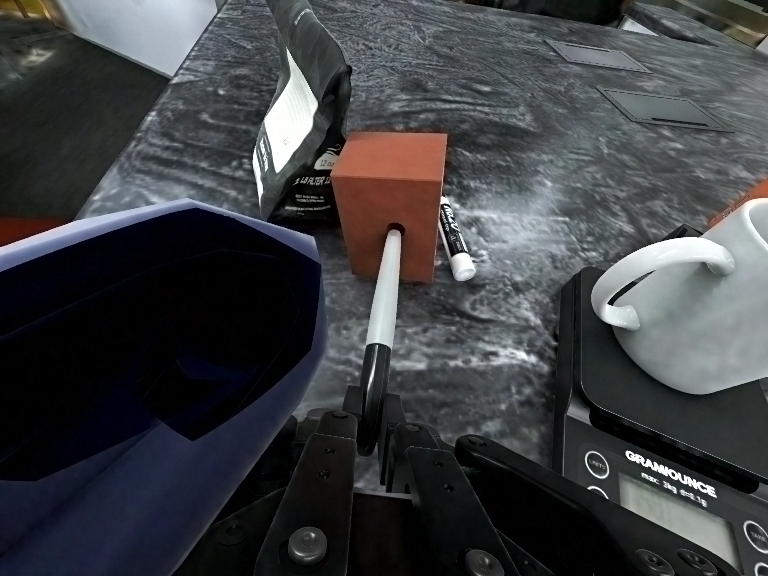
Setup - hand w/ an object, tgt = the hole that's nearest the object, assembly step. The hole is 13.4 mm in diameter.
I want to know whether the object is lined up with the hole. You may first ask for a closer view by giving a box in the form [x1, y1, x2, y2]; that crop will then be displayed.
[360, 190, 460, 290]
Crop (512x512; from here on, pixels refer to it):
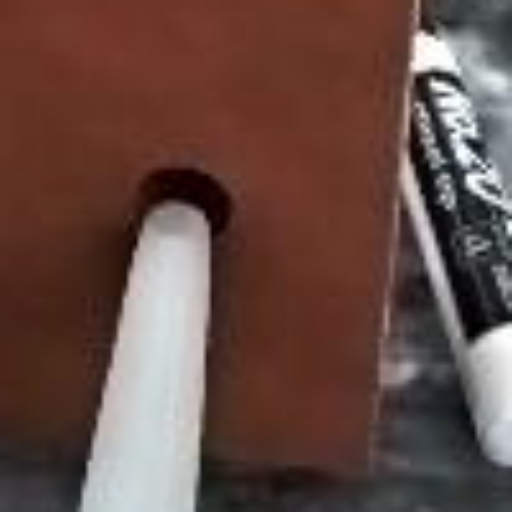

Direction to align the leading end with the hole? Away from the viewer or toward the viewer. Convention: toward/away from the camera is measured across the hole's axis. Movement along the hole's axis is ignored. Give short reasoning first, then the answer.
Leading end at (178, 216), hole at (182, 205)
Gap along the axis ≈ 0.2 mm
Pushed straight in, it lands at (178, 215)
Its miss has a component of 9.9 px away from the viewer
Scale that way ≈ 5.59 px/mm
Offset = 9.9 / 5.59 = 1.8 mm
Answer: toward

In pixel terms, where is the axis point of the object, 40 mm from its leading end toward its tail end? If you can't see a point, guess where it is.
(146, 448)

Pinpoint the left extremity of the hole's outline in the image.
(133, 194)

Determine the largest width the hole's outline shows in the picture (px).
101 px

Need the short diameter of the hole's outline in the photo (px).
75 px

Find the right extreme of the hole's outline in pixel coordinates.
(232, 217)

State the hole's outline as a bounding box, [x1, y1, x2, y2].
[133, 166, 233, 243]

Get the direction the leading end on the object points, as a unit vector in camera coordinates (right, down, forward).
[0.12, -0.79, 0.60]

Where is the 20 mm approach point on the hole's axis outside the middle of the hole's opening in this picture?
(157, 313)

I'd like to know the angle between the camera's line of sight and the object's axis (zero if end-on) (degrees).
43°

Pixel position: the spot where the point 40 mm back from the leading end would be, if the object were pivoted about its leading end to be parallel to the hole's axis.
(124, 445)
